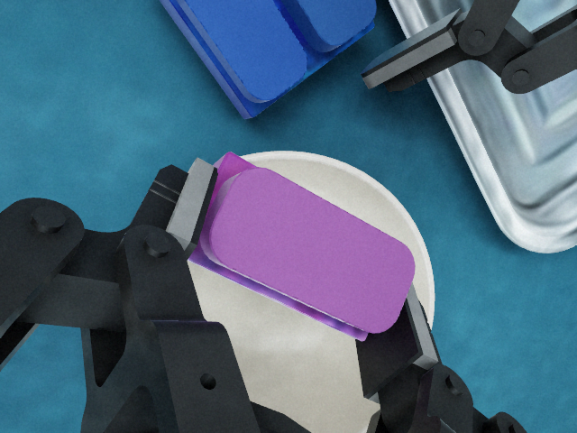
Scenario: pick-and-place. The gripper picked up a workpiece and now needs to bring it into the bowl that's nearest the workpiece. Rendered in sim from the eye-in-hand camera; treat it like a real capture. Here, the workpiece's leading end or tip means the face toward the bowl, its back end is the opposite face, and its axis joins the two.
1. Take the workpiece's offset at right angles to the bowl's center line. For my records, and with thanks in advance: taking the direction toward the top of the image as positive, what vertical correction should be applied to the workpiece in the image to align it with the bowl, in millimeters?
-28 mm
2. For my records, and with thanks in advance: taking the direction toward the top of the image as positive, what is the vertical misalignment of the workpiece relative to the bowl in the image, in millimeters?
+28 mm
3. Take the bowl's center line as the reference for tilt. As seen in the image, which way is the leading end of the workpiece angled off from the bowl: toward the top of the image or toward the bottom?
bottom
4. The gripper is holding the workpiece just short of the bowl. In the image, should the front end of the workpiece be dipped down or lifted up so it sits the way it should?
up
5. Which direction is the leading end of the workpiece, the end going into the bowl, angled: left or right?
left
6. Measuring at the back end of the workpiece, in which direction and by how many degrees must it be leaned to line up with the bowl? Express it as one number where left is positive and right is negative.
+7°
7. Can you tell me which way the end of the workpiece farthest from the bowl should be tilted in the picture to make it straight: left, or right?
Left
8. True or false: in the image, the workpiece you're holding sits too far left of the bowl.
True
